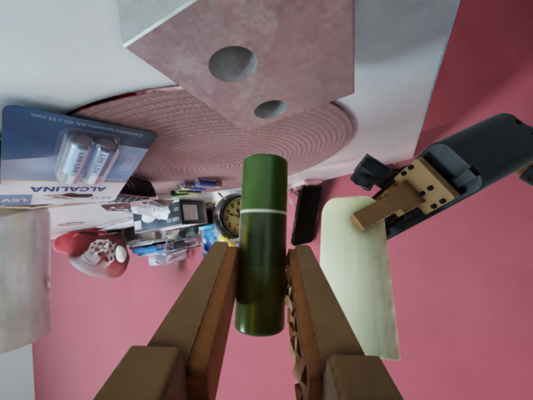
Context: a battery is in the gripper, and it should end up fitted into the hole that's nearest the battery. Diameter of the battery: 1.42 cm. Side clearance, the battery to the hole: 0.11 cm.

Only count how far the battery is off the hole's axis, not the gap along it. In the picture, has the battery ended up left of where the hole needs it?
No
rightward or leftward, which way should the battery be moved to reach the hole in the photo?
leftward
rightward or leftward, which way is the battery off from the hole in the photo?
rightward
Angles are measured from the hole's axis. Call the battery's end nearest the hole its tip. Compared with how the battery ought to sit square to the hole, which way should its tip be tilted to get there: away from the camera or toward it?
Toward it
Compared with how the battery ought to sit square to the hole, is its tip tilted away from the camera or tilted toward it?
Away from the camera
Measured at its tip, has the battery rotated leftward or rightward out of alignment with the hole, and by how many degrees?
Rightward, 12°
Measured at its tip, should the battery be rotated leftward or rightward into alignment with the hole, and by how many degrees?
Leftward, 12°
